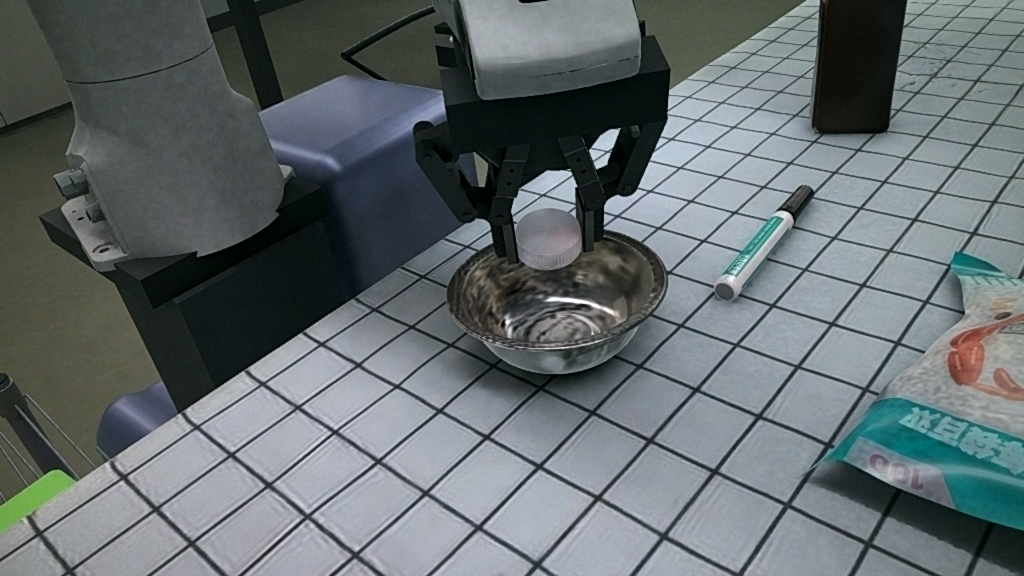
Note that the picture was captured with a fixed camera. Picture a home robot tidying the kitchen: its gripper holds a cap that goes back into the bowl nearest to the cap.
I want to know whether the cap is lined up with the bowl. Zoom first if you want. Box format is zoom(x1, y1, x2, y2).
zoom(420, 90, 740, 410)
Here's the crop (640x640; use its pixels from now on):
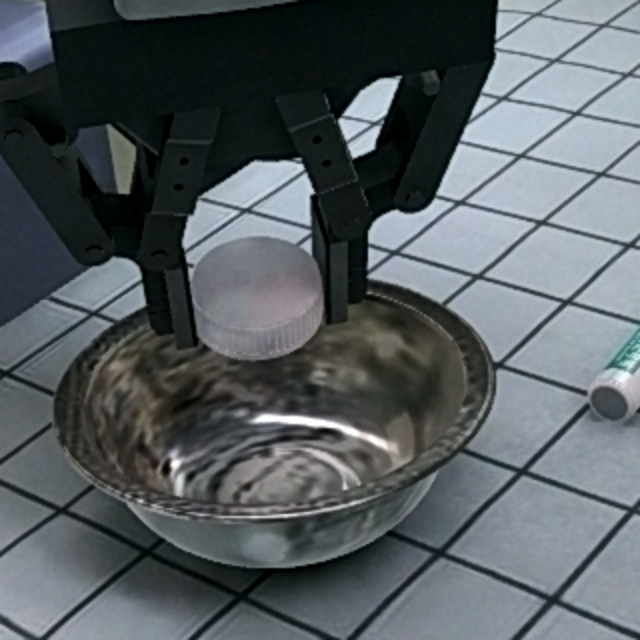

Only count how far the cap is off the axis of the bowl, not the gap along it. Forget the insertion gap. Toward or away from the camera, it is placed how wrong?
Too far away from the camera

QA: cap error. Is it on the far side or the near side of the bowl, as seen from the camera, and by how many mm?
Far side, 18 mm

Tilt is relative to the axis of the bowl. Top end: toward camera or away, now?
toward

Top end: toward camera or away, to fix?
away

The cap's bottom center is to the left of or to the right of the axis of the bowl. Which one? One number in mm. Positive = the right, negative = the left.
-2

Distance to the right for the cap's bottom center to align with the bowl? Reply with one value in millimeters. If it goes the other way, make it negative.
2

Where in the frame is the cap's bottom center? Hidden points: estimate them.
(256, 313)

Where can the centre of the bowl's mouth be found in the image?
(271, 379)

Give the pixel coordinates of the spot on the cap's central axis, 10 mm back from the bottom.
(255, 290)

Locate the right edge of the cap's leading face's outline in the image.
(322, 307)

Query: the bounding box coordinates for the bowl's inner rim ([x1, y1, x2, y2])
[77, 278, 470, 502]

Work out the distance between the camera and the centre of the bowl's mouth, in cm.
47.8 cm

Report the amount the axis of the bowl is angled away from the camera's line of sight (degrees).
57°

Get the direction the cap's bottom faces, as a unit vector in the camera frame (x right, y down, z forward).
[0.09, 0.68, 0.73]

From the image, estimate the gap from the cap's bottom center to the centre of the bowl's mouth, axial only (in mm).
13 mm

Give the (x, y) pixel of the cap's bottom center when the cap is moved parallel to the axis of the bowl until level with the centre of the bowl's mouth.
(261, 348)
